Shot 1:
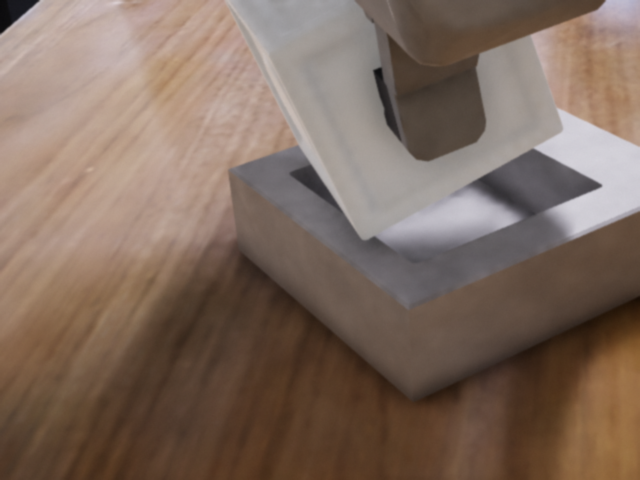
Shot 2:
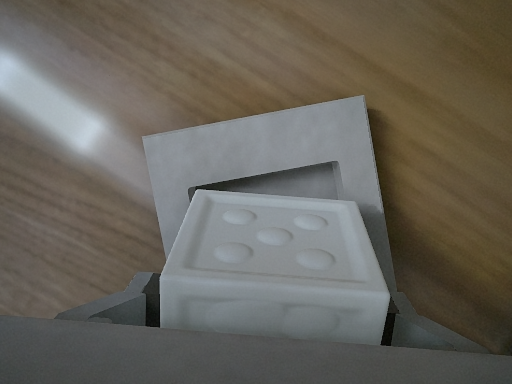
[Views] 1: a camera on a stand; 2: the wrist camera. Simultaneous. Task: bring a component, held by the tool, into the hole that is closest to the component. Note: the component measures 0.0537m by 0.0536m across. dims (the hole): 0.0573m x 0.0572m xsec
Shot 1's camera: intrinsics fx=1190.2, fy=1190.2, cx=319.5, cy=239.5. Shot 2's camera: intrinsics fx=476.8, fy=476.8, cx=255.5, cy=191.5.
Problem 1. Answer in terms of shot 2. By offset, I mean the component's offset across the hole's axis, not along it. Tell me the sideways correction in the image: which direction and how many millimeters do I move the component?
Right, 2 mm

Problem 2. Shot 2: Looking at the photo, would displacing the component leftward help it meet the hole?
No

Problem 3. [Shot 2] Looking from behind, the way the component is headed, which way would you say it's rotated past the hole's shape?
Clockwise.

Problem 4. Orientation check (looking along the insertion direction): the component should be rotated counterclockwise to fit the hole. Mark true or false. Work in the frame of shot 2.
True

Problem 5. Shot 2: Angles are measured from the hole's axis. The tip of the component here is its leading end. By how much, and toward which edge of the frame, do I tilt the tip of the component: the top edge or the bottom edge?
19° toward the bottom edge

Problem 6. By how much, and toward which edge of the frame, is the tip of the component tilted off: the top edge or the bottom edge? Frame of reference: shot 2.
19° toward the top edge

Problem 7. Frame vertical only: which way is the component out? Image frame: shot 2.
Toward the bottom

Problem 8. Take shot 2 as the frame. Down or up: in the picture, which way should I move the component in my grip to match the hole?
up

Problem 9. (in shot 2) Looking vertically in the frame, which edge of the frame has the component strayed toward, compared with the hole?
The bottom edge
